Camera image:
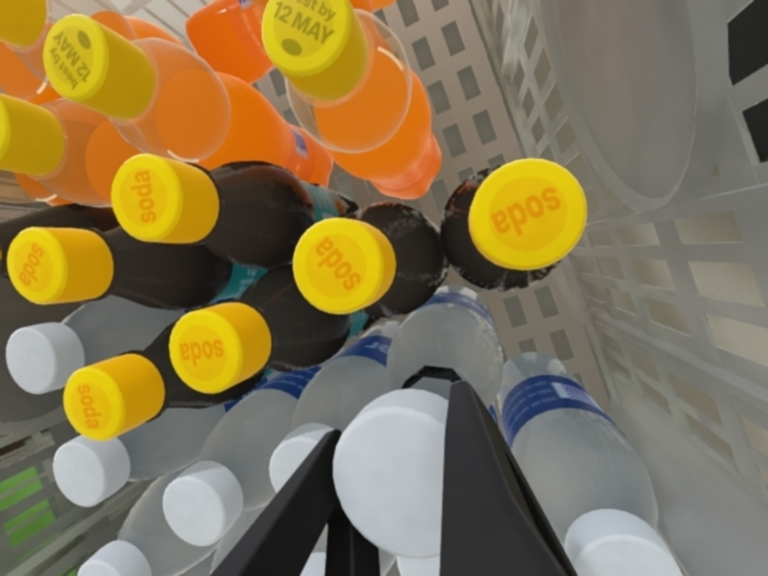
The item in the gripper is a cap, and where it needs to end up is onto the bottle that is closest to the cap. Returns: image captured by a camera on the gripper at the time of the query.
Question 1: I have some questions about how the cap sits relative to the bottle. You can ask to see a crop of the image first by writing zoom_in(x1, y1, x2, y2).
zoom_in(290, 226, 640, 576)
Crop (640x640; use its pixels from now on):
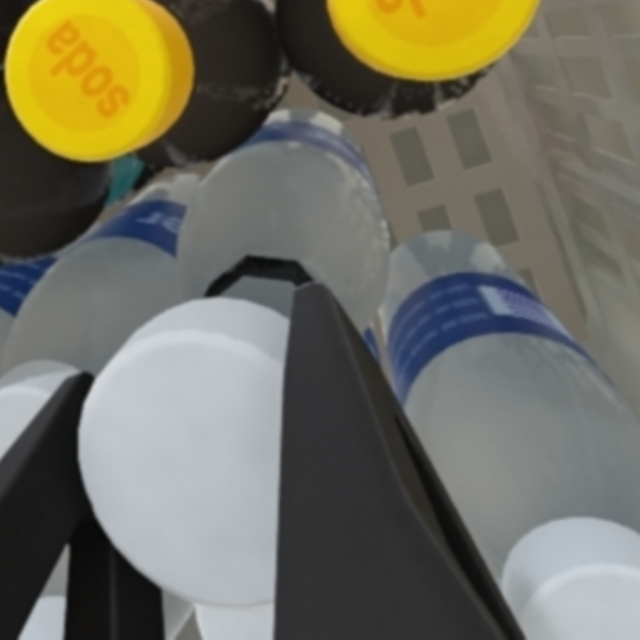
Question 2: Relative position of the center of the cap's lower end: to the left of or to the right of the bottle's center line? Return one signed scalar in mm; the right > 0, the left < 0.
-1.8
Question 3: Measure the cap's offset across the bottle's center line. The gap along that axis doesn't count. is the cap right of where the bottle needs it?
no
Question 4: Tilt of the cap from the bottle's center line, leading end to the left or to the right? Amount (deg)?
6.5° right
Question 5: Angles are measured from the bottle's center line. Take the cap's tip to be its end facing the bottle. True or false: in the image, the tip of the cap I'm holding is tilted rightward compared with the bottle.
True
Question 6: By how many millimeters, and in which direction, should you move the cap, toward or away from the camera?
7.0 mm away from the camera
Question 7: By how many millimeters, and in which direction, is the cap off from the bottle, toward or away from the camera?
7.0 mm toward the camera
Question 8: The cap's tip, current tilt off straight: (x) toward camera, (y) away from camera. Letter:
y
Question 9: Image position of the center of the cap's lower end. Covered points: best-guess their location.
(230, 419)
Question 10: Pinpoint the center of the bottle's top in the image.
(263, 333)
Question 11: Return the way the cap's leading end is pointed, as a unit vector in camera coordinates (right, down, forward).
[0.32, -0.04, 0.95]
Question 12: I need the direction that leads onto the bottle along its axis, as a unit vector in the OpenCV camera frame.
[0.23, -0.10, 0.97]
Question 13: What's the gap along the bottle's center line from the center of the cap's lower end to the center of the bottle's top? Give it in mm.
40.6 mm
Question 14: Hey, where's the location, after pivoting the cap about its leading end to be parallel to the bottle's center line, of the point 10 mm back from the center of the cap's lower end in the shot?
(217, 472)
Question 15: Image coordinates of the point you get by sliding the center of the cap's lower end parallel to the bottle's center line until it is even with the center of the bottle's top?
(262, 294)
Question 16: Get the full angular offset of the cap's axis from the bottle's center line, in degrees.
6.9
